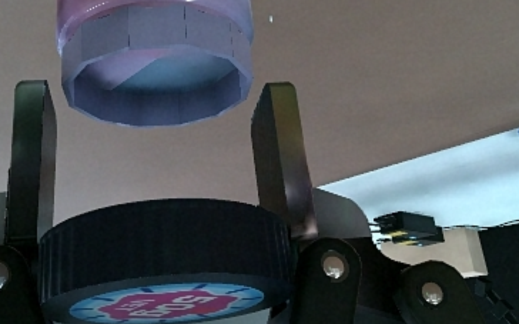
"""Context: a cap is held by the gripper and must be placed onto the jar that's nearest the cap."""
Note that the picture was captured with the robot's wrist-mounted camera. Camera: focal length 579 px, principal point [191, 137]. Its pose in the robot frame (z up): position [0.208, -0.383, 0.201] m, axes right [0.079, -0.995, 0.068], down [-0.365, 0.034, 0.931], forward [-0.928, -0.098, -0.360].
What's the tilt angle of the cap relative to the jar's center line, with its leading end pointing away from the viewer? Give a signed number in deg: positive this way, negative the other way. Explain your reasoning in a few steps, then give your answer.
If it were straight, the cap would be seen about 79° from end-on
It's seen about 73° from end-on
Its tail end leans 79 - 73 = 6° toward the viewer, so its leading end points away from the viewer
Final answer: 6

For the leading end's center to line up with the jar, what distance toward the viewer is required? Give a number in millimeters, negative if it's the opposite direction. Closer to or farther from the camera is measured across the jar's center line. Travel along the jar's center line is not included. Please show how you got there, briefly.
Leading end at [164, 240], jar at [158, 92]
Gap along the axis ≈ 36.3 mm
Pushed straight on, it lands at [156, 87]
Its miss has a component of 5.3 px toward the viewer
Scale that way ≈ 1.84 px/mm
Offset = 5.3 / 1.84 = 2.9 mm
Final answer: -2.9

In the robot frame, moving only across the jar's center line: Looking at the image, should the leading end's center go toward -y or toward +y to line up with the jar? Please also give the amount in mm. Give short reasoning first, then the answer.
Move to the right ≈ 0.3 mm, along [0.05, -1.00, 0.00]
Move away from the viewer ≈ 2.9 mm, along [-1.00, -0.05, 0.00]
y: 0.3 × -1.0 + 2.9 × -0.05 = -0.4 mm
Final answer: -y, 0.4 mm

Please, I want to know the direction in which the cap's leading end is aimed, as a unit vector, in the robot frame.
[-0.10, 0.01, -1.00]

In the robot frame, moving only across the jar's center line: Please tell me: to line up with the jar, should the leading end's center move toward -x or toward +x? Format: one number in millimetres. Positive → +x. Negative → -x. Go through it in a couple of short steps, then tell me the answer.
Move to the right ≈ 0.3 mm, along [0.05, -1.00, 0.00]
Move away from the viewer ≈ 2.9 mm, along [-1.00, -0.05, 0.00]
x: 0.3 × 0.05 + 2.9 × -1.0 = -2.9 mm
Final answer: -2.9

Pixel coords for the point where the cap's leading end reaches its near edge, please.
[161, 197]

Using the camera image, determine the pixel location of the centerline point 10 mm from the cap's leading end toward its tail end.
[167, 288]

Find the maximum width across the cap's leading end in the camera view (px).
247 px

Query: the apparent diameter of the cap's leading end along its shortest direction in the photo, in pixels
73 px

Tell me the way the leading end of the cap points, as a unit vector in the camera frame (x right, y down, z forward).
[-0.08, -0.89, 0.45]

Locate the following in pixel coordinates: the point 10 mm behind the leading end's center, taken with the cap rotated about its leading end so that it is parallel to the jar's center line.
[167, 289]
